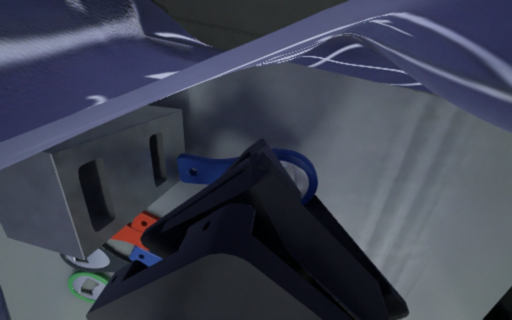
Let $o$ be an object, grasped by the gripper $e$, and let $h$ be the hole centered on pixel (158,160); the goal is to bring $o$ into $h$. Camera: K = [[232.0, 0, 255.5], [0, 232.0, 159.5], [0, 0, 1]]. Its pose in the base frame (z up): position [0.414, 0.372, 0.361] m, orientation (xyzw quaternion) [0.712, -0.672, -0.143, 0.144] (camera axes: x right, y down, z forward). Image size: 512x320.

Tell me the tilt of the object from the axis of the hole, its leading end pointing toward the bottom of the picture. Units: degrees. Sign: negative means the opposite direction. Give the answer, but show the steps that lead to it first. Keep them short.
Leading end at [178, 167]
50 mm back along its center line: [249, 177]
If it were straight, that would be at [247, 179]
The difference has a component of 2.1 px toward the top of the picture
At about 1.51 px/mm, that's 2.1 / 1.51 = 1.4 mm
Its tail end leans asin(1.4 / 50) = 2° that way, so its leading end points toward the bottom of the picture
=> +2
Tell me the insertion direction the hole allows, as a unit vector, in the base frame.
[0.00, 0.97, -0.24]
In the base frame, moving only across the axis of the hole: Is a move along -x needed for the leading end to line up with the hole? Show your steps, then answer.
Move toward the bottom of the picture ≈ -2.5 mm, along [-0.88, 0.12, 0.47]
Move to the far side ≈ -21.5 mm, along [-0.48, -0.21, -0.85]
x: -2.5 × -0.88 + -21.5 × -0.48 = 12.5 mm
=> No
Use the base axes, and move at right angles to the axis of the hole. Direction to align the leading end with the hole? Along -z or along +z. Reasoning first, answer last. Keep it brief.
Move toward the bottom of the picture ≈ -2.5 mm, along [-0.88, 0.12, 0.47]
Move to the far side ≈ -21.5 mm, along [-0.48, -0.21, -0.85]
z: -2.5 × 0.47 + -21.5 × -0.85 = 17.1 mm
=> +z
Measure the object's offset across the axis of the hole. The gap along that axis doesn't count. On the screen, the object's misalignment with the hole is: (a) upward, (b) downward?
(b) downward
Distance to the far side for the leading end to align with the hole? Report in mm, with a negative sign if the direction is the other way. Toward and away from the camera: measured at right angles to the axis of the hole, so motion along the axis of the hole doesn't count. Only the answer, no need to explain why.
-21.5
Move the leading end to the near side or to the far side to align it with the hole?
Near side
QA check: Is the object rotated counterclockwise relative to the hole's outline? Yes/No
Yes
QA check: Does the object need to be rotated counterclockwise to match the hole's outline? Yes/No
No
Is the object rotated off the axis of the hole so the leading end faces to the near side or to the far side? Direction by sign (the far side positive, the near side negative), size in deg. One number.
-7
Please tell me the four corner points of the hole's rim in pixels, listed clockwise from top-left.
[148, 136], [161, 131], [167, 179], [155, 188]
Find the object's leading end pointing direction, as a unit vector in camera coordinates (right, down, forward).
[-0.99, -0.14, 0.09]
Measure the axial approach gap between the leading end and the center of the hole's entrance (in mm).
1.7 mm
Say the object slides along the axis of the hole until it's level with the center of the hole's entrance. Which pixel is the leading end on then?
[176, 167]
